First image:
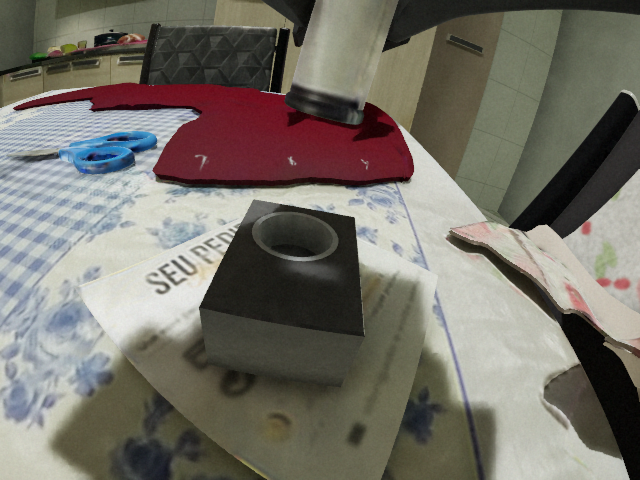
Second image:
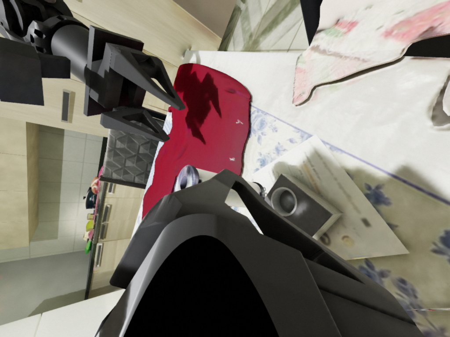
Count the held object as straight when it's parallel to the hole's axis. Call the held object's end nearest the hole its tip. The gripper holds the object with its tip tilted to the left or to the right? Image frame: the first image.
The tip is tilted to the left.

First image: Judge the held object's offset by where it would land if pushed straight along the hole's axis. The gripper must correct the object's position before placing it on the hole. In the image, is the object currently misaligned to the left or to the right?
To the right

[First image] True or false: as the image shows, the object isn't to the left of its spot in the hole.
True

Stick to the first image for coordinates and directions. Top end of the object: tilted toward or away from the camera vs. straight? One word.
away

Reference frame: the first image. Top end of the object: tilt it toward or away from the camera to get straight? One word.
toward

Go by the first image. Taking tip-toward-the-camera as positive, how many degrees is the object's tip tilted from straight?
3 degrees

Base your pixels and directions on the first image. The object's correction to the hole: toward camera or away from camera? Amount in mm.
Toward camera, 5.2 mm.

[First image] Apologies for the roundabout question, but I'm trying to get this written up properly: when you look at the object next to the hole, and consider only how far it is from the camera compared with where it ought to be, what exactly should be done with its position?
Move it closer to the camera
